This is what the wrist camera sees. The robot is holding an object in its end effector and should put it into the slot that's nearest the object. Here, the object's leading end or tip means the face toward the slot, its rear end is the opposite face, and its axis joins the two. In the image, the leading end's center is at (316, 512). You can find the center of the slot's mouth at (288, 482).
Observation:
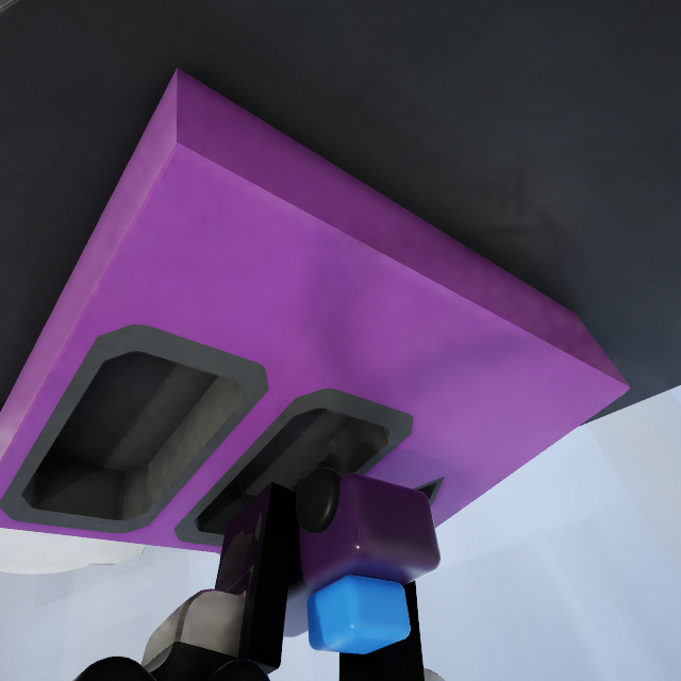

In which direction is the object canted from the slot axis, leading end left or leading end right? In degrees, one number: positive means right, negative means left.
6
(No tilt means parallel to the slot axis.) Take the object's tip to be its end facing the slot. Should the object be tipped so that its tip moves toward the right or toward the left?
Its tip should move toward the left.
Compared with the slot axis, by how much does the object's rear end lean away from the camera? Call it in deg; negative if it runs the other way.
3
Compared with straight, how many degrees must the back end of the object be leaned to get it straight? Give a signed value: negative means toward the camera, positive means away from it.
-3°
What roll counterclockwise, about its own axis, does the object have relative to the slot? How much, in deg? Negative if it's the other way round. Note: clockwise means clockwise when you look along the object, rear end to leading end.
1
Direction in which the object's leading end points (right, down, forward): [-0.09, -0.75, 0.65]
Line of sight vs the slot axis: 59°
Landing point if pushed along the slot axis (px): (310, 479)
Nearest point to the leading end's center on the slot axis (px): (293, 516)
